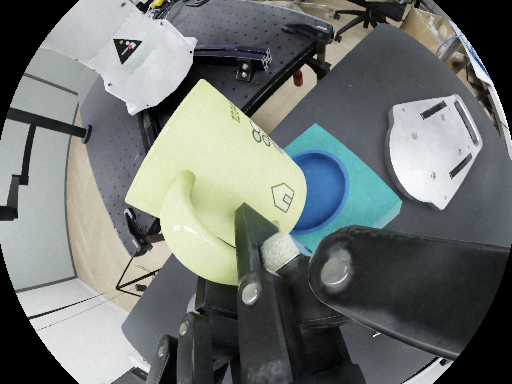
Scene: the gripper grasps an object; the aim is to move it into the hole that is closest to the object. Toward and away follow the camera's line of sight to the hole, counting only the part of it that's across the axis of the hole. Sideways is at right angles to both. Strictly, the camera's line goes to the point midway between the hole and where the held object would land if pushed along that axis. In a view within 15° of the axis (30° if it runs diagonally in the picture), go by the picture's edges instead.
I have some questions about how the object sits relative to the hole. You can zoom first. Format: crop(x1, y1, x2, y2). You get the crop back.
crop(130, 30, 440, 340)
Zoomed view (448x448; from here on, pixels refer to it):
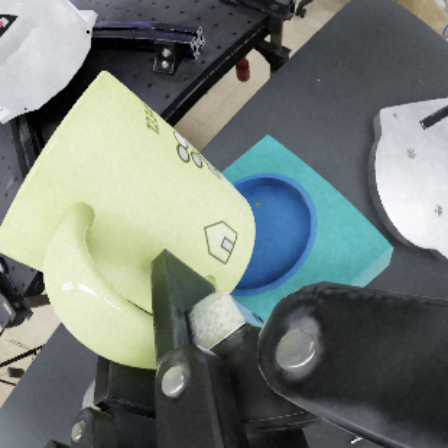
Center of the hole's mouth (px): (250, 228)
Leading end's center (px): (192, 250)
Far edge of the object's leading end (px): (167, 221)
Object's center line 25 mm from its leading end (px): (161, 230)
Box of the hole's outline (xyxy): [198, 177, 310, 289]
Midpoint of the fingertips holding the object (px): (158, 294)
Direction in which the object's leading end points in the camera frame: [0.68, 0.45, 0.58]
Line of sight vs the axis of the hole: 36 degrees
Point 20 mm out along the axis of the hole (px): (237, 214)
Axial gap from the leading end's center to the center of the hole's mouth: 36.9 mm
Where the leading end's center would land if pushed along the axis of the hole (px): (222, 270)
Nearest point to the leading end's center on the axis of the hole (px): (224, 201)
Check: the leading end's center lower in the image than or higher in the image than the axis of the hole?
Lower
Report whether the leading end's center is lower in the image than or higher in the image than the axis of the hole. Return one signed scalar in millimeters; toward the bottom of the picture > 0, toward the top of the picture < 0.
34.1
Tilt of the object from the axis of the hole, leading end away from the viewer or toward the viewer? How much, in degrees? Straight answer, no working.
7 degrees toward
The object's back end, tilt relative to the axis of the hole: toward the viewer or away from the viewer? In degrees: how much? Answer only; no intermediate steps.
7 degrees away
